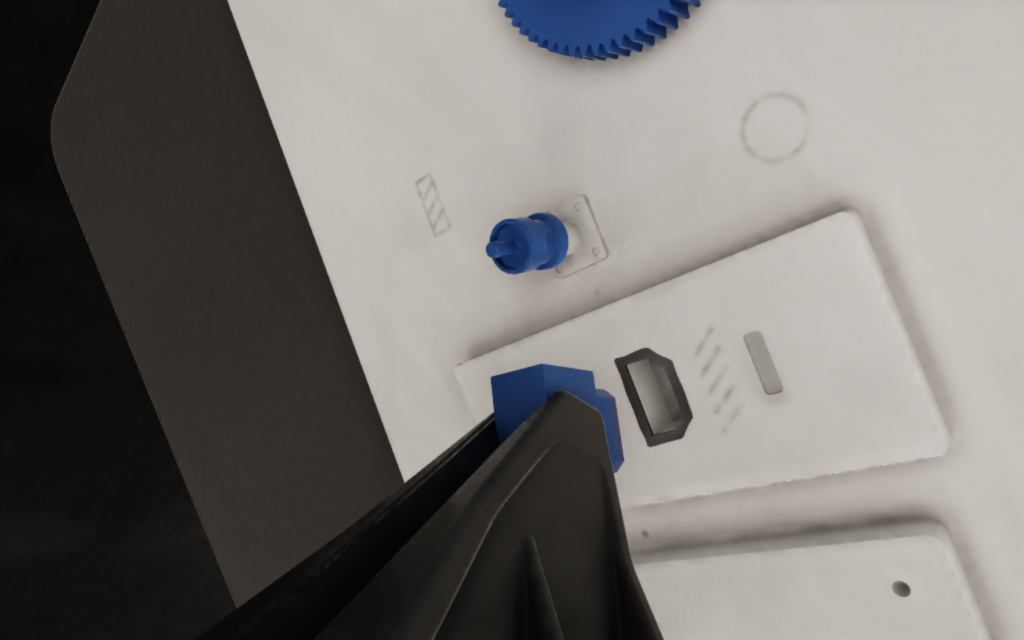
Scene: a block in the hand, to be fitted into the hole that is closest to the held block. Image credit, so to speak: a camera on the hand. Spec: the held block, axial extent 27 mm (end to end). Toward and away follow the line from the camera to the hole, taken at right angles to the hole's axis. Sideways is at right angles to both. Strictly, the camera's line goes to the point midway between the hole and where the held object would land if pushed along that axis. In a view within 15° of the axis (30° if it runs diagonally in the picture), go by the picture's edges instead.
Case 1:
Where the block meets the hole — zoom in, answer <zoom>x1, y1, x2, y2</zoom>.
<zoom>520, 310, 730, 520</zoom>
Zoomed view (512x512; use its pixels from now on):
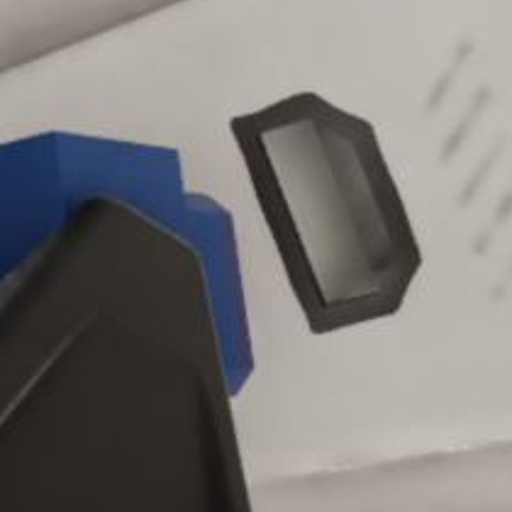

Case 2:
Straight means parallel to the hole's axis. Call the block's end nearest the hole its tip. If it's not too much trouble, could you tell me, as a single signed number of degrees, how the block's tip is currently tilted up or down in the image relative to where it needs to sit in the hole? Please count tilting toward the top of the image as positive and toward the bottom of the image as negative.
-16°

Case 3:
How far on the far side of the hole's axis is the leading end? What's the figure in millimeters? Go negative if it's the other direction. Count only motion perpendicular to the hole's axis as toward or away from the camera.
-4.0

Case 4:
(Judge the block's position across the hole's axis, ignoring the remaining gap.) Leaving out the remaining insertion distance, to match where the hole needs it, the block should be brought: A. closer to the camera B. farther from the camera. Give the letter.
B
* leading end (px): (202, 297)
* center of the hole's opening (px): (330, 209)
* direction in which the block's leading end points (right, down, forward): [0.62, 0.14, 0.77]
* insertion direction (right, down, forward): [0.60, -0.18, 0.78]
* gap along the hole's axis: 31.7 mm
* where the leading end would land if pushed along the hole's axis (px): (364, 195)
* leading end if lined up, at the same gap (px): (165, 311)
